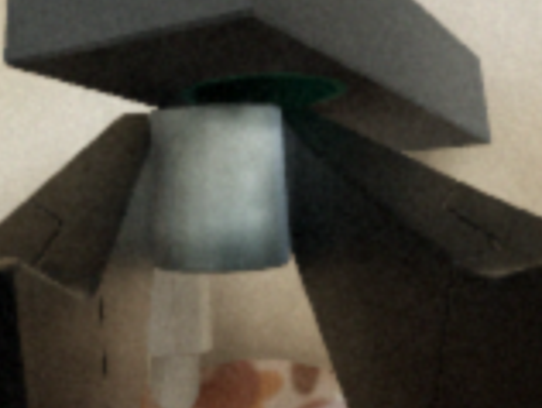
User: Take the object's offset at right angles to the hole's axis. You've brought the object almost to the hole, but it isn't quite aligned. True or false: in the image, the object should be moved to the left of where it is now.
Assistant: False

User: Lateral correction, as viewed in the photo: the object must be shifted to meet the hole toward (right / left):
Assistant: Right

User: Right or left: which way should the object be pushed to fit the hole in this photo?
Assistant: It should be pushed to the right.

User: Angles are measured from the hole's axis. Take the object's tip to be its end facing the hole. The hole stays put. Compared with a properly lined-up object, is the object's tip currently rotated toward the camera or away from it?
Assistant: The tip is rotated 6° toward the camera.

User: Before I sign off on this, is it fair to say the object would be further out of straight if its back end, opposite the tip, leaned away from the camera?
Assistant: Yes

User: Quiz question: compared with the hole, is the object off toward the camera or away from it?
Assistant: Away from it

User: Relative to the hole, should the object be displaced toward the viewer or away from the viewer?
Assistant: Toward the viewer
